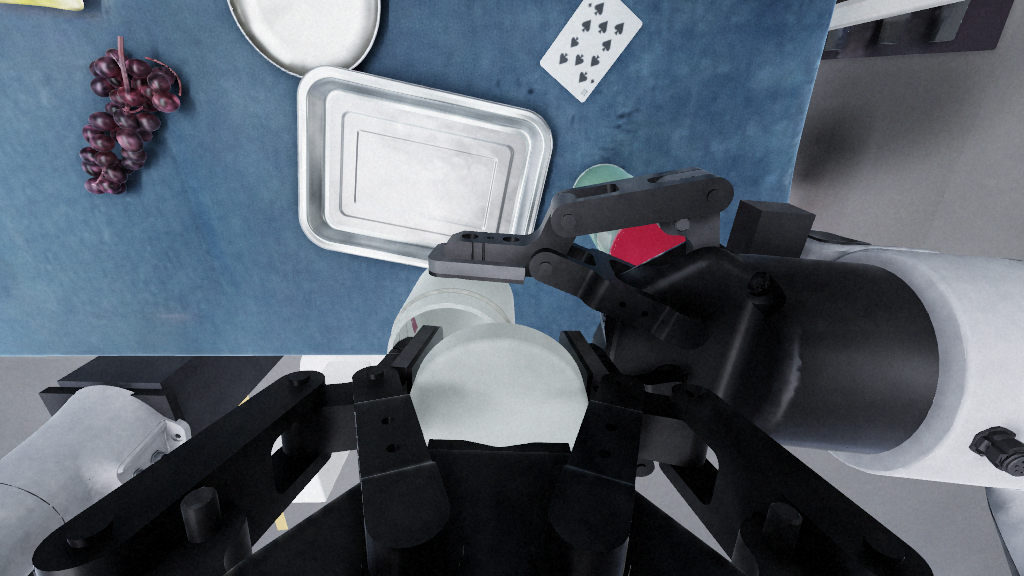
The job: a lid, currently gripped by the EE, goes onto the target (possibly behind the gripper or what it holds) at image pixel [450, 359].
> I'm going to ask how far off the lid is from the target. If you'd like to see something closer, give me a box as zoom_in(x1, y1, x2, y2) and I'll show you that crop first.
zoom_in(320, 166, 730, 576)
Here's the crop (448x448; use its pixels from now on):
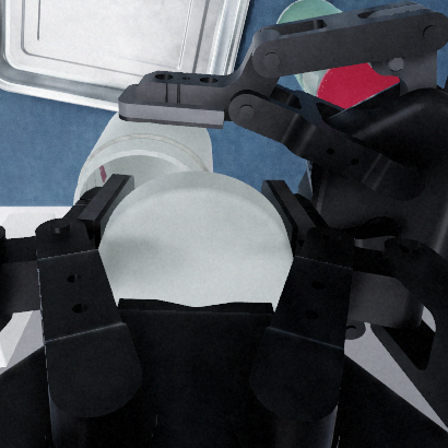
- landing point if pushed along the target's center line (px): (197, 212)
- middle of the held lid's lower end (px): (195, 252)
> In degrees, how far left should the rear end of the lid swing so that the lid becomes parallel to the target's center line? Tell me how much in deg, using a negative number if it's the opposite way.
0.1
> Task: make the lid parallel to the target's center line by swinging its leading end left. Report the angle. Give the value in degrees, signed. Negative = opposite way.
-0.1
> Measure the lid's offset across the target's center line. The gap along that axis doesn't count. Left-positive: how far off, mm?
-18 mm
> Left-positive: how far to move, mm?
18 mm
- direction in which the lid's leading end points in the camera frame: [-0.01, -0.39, 0.92]
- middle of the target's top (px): (142, 211)
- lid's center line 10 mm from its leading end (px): (195, 276)
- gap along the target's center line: 20 mm
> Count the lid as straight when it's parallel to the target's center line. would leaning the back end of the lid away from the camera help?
yes
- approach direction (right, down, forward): [0.00, -0.41, 0.91]
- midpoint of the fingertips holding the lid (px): (197, 205)
